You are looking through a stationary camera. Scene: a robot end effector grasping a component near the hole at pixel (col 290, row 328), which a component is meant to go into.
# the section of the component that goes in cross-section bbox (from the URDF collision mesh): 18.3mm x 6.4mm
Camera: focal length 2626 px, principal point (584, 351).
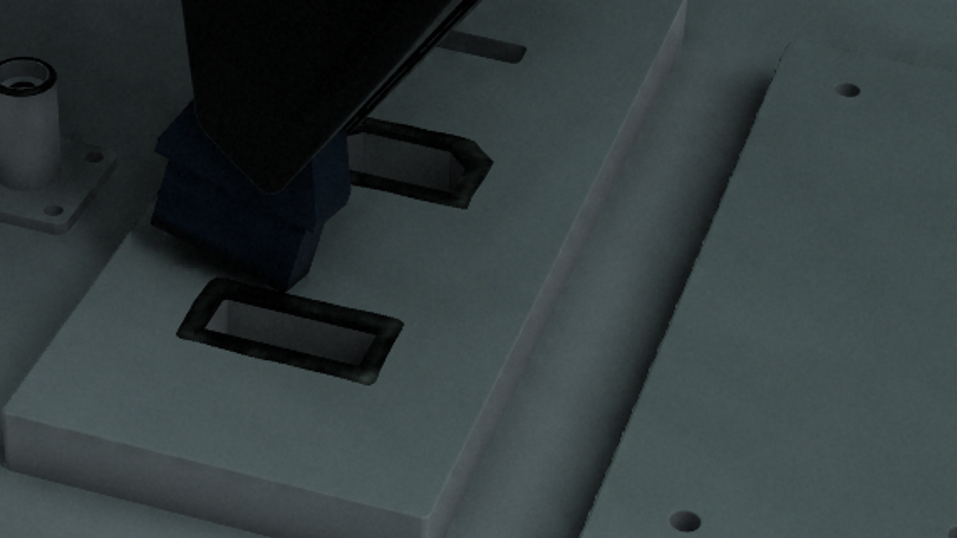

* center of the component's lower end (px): (229, 248)
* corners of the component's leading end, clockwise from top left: (149, 223), (176, 204), (308, 272), (284, 293)
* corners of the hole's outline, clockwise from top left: (223, 290), (380, 328), (359, 366), (199, 327)
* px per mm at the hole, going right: 8.7
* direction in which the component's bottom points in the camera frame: [-0.32, 0.80, 0.51]
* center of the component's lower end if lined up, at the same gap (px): (290, 306)

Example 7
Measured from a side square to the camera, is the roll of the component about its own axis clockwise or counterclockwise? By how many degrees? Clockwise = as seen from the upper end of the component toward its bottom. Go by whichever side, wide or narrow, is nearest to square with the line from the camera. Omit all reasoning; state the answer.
clockwise, 19 deg

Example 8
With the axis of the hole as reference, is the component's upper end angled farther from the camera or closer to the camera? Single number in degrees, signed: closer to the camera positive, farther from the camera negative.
-4

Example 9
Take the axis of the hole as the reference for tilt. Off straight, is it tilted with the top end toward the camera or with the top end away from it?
Top away

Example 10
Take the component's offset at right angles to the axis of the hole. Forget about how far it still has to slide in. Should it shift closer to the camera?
Yes

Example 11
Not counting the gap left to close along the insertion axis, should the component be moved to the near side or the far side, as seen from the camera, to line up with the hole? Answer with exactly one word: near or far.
near

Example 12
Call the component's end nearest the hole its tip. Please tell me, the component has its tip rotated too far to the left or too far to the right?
Too far to the left.

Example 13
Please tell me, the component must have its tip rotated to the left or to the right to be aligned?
To the right.

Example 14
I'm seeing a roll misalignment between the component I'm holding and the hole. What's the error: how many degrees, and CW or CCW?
7° CW

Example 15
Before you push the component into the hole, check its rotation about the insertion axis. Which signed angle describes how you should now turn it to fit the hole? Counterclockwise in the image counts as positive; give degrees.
+7°
